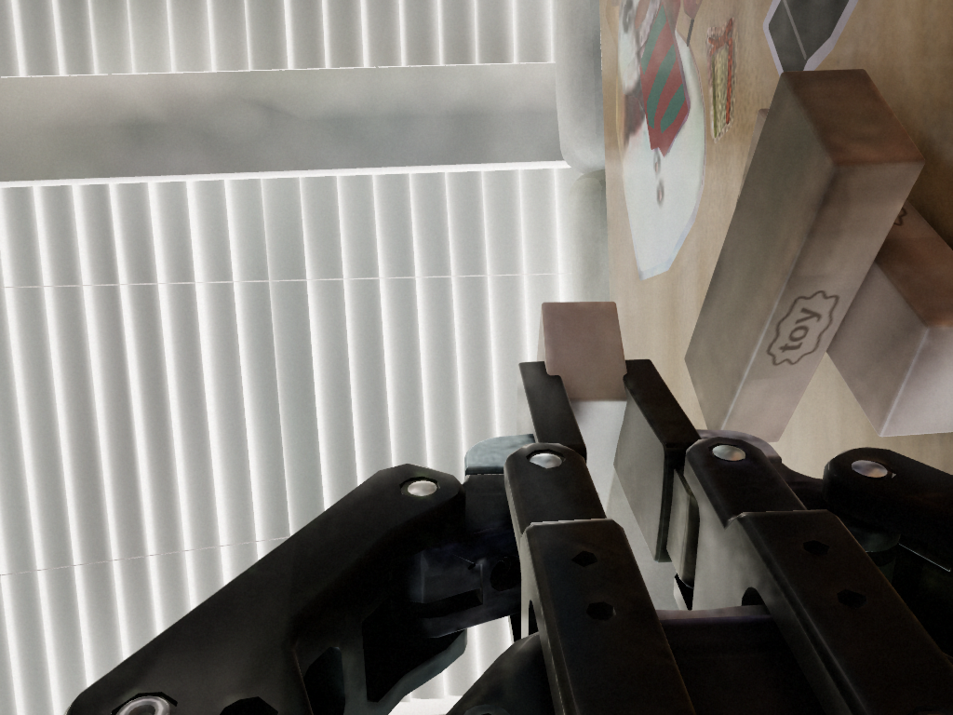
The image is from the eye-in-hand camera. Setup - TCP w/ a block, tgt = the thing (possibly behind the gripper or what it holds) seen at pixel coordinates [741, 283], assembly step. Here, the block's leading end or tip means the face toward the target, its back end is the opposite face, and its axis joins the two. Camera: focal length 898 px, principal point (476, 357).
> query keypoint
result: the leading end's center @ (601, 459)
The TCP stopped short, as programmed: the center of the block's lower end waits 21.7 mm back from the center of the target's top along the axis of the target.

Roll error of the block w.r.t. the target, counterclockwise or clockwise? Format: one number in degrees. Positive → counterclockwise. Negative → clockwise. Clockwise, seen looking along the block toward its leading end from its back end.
1
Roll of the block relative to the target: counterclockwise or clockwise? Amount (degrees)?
counterclockwise, 1°
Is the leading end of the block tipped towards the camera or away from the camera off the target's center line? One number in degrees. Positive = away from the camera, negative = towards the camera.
-5
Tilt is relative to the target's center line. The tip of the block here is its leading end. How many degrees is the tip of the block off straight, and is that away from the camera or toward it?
5°, toward the camera
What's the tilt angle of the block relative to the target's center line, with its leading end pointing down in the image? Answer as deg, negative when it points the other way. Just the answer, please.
3
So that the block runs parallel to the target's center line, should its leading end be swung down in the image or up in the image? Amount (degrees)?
up, 3°
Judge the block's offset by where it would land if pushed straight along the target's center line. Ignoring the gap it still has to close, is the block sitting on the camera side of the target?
No
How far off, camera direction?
31.1 mm too far from the camera.
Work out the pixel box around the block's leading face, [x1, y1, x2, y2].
[580, 299, 632, 587]
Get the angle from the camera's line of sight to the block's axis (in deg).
81°
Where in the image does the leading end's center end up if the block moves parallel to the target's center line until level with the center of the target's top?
(698, 452)
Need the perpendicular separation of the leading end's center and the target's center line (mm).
45.8 mm
